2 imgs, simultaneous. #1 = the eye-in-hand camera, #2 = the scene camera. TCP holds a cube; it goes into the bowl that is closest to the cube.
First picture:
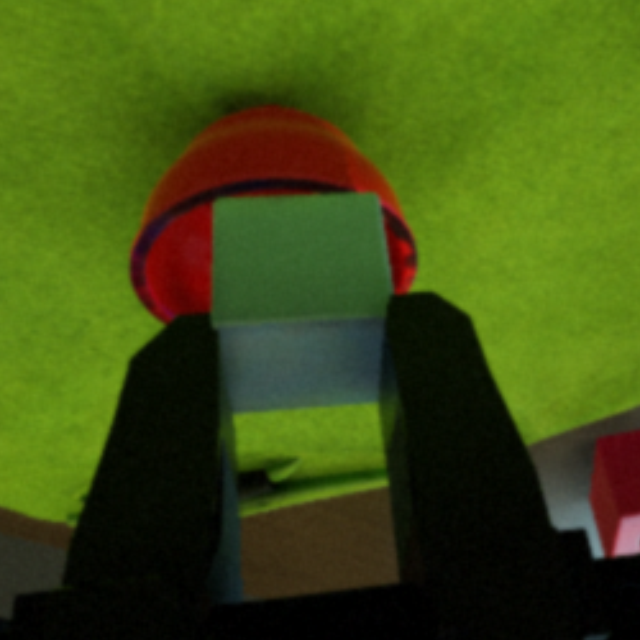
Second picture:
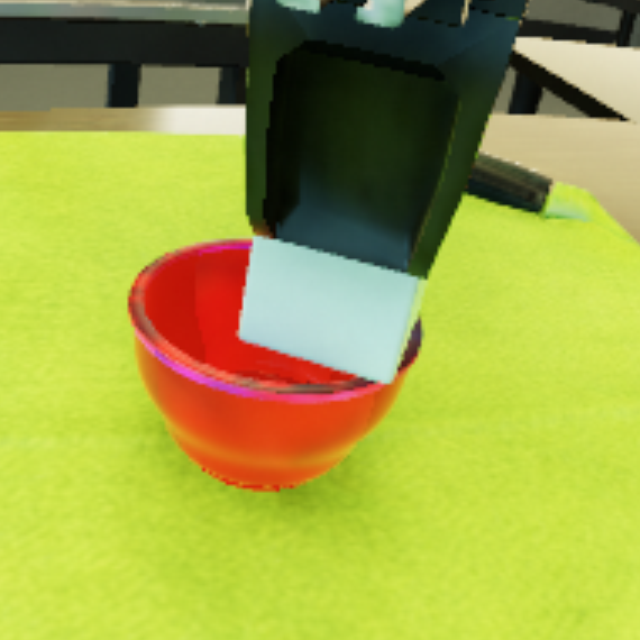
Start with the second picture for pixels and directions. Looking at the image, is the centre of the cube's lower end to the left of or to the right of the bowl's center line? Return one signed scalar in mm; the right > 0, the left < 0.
9.1

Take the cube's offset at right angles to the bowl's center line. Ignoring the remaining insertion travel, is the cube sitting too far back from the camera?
No.

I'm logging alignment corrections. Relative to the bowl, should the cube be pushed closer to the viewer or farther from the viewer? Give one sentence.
It should be pushed farther from the viewer.

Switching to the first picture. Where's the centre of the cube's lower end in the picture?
[299, 243]

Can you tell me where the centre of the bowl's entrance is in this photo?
[278, 277]

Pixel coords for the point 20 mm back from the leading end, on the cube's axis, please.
[306, 348]

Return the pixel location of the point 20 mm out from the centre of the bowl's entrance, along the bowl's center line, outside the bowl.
[283, 380]

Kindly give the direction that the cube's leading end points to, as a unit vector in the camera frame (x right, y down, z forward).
[-0.15, -0.78, 0.60]

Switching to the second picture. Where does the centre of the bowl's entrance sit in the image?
[277, 304]

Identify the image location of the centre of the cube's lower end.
[333, 325]

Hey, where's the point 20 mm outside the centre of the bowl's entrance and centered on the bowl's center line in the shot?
[294, 189]

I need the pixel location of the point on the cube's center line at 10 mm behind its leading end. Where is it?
[345, 269]

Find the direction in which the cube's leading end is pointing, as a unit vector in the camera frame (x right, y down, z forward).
[-0.17, 0.85, 0.50]

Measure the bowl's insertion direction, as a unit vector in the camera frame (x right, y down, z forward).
[-0.14, 0.86, 0.49]

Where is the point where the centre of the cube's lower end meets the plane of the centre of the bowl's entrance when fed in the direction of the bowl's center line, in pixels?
[332, 331]

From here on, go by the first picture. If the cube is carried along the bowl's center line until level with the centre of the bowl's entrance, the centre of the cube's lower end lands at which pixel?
[298, 238]
